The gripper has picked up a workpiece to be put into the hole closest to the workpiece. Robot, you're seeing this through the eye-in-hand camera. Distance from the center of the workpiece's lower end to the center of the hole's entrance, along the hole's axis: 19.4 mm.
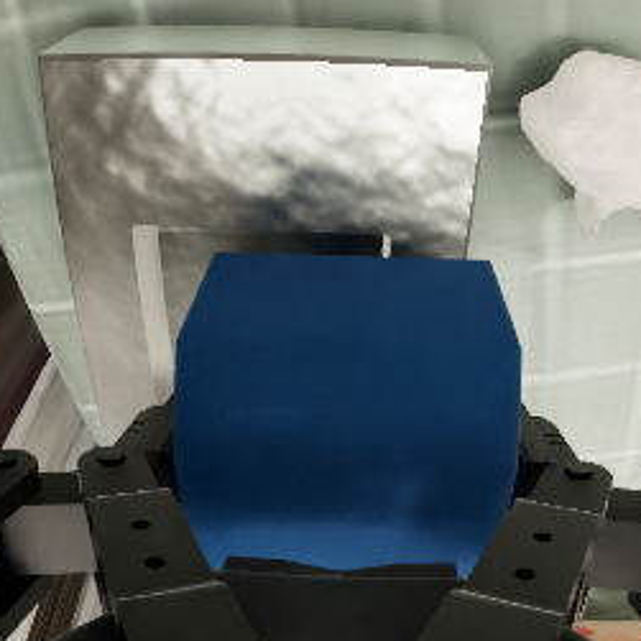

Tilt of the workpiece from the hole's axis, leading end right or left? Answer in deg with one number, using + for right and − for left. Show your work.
Leading end at [349, 371]
50 mm back along its center line: [343, 525]
If it were straight, that would be at [349, 536]
The difference has a component of 7.5 px left
At about 5.27 px/mm, that's 7.5 / 5.27 = 1.4 mm
Its rear end leans asin(1.4 / 50) = 2° that way, so its leading end points right
Answer: 2

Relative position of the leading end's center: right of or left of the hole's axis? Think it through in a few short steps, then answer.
Leading end at [349, 371], hole at [261, 336]
Gap along the axis ≈ 19.4 mm
Pushed straight in, it lands at [349, 325]
Its miss has a component of 87.0 px right
Scale that way ≈ 3.69 px/mm
Offset = 87.0 / 3.69 = 23.6 mm
Answer: right

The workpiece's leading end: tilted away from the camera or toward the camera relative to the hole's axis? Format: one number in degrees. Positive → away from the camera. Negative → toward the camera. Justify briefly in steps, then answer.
If it were straight, the workpiece would be seen about 40° from end-on
It's seen about 36° from end-on
Its rear end leans 40 - 36 = 4° toward the camera, so its leading end points away from the camera
Answer: 4

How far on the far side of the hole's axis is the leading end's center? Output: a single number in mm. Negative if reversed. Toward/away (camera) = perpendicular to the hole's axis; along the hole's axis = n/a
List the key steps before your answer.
Leading end at [349, 371], hole at [261, 336]
Gap along the axis ≈ 19.4 mm
Pushed straight in, it lands at [349, 325]
Its miss has a component of 19.3 px toward the camera
Scale that way ≈ 2.95 px/mm
Offset = 19.3 / 2.95 = 6.5 mm
Answer: -6.5
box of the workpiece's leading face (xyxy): [212, 251, 492, 465]
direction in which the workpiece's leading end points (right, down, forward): [0.02, -0.42, 0.91]
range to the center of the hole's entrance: 18.8 cm
